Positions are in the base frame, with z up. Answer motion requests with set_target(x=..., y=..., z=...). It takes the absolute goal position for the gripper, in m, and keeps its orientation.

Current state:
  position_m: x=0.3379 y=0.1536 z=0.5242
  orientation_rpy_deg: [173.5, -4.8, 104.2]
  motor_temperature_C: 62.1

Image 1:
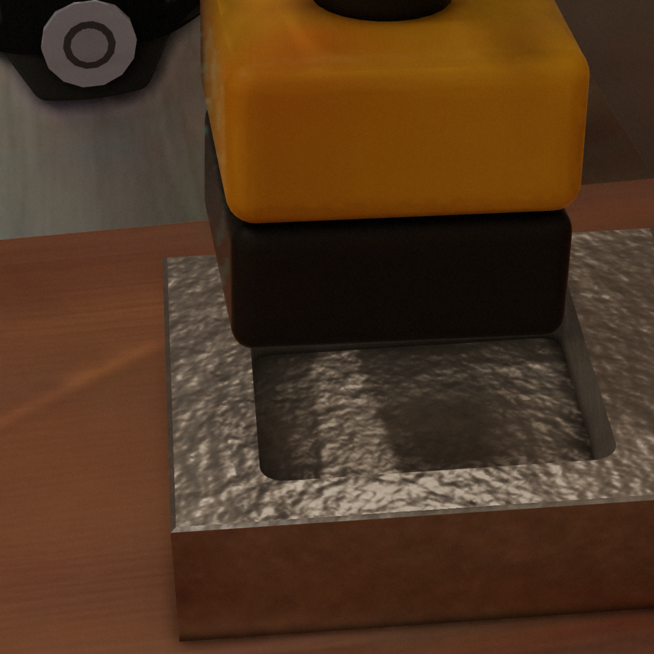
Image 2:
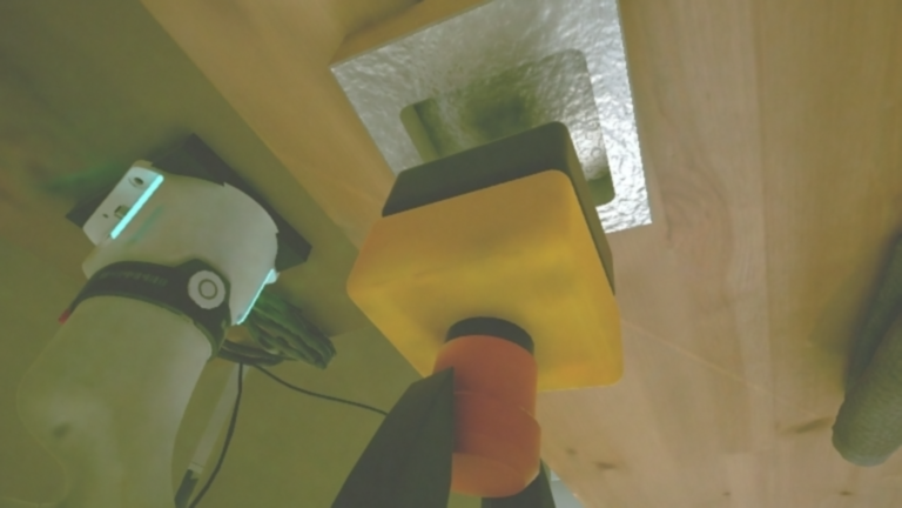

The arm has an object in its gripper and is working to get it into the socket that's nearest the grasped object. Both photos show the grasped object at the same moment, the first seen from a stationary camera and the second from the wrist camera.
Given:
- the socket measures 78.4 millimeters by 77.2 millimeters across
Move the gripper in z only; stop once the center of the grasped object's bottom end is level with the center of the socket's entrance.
set_target(x=0.3379, y=0.1536, z=0.5000)

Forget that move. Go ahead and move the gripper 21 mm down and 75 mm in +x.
set_target(x=0.4129, y=0.1536, z=0.5032)
